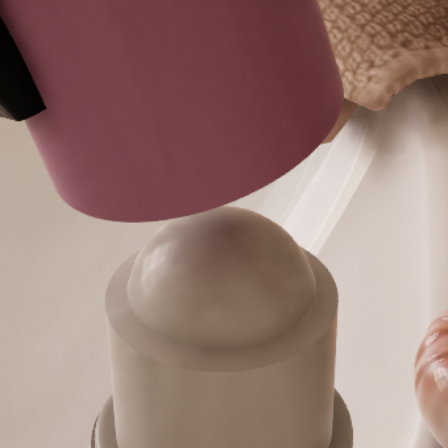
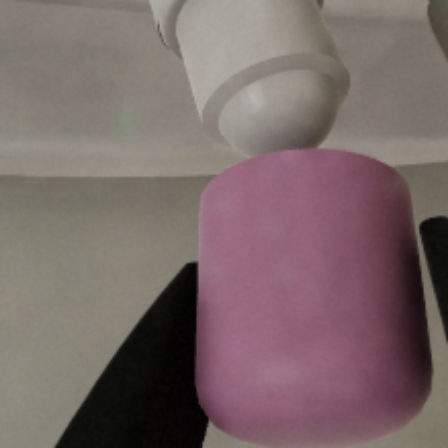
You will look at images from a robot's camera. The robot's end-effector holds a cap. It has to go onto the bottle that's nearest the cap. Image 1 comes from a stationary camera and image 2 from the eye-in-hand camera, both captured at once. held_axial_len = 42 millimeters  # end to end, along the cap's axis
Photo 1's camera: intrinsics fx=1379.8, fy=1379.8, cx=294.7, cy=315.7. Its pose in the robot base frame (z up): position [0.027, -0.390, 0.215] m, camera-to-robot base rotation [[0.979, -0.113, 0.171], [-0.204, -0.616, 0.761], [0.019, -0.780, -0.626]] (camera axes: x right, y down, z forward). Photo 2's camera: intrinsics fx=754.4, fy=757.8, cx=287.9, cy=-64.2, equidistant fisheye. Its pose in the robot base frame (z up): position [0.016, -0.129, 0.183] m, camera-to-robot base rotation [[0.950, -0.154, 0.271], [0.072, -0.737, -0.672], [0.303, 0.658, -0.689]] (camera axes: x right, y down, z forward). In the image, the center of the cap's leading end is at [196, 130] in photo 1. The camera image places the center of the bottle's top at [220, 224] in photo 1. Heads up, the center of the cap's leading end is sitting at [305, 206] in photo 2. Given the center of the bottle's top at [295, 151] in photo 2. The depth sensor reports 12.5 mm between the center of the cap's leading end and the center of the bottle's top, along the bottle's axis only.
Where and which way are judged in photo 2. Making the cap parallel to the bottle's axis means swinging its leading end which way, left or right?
Left
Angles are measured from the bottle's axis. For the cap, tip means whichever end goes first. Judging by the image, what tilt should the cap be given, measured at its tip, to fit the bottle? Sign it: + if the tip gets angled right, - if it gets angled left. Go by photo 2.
-15°
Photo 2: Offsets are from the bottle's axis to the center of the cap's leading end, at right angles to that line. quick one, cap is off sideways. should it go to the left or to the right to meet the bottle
to the right
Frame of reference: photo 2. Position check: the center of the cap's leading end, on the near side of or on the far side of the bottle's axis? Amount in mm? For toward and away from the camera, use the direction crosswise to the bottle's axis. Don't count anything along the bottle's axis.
Near side, 3 mm
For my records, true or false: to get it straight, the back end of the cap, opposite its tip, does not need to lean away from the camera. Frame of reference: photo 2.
False
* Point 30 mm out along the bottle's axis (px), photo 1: [216, 3]
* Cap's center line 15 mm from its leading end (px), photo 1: [156, 20]
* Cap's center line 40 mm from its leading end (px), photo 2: [316, 428]
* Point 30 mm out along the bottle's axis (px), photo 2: [350, 295]
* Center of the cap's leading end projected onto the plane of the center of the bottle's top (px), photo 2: [284, 148]
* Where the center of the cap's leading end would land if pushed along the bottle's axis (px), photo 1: [199, 215]
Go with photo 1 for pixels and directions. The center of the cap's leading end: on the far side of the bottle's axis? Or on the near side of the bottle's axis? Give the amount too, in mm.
Far side, 2 mm
